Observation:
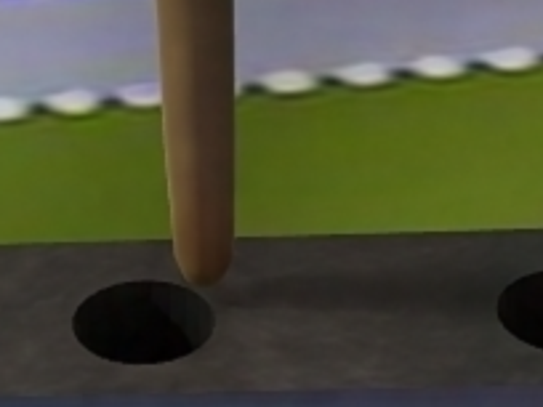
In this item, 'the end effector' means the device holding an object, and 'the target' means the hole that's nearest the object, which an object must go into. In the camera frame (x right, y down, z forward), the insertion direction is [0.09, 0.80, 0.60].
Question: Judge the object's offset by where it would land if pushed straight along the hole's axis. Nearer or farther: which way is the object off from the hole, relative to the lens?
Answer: Farther

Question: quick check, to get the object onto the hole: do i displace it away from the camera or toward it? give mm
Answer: toward the camera, 3.4 mm

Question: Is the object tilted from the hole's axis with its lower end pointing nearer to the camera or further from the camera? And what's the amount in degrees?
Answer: 7.2° further
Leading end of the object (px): [205, 277]
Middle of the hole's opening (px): [143, 321]
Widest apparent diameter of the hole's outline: 143 px
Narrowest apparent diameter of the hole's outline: 84 px
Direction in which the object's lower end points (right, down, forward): [0.11, 0.71, 0.69]
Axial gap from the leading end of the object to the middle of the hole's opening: 1.5 mm
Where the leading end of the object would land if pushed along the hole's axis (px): [205, 293]
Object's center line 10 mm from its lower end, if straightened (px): [204, 164]
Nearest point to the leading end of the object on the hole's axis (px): [143, 305]
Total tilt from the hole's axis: 7.2°
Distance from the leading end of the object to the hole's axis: 5.7 mm
